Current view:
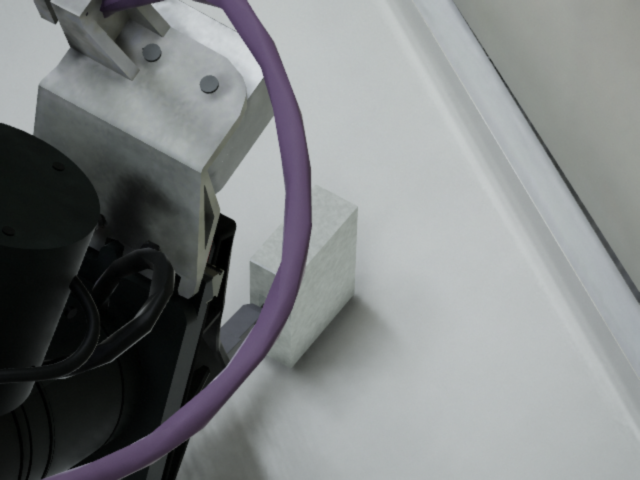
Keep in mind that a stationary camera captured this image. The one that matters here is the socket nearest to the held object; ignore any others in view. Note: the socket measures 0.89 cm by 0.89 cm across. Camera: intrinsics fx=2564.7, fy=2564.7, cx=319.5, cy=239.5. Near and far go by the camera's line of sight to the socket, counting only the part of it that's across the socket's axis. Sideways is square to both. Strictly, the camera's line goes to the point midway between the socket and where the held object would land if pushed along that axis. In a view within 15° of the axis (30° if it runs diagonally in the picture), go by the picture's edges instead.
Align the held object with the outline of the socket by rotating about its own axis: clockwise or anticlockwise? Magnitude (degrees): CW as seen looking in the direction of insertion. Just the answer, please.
1.3° clockwise

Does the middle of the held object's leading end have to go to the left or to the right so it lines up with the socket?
Right

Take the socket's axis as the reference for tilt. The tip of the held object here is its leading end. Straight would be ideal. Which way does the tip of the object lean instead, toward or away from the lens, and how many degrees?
Away from the lens, 8.4°

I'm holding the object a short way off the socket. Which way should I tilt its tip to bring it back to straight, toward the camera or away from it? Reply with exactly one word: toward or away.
toward

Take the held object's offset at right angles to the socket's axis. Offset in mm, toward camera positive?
-4.0 mm

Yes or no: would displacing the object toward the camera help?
Yes
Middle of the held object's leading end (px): (258, 310)
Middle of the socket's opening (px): (269, 307)
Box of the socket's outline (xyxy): [258, 293, 280, 320]
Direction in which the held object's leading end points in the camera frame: [0.53, -0.54, 0.65]
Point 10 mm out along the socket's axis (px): (252, 326)
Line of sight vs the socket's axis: 59.9°
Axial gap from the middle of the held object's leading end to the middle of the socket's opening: 1.8 mm
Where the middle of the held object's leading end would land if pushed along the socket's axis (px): (261, 307)
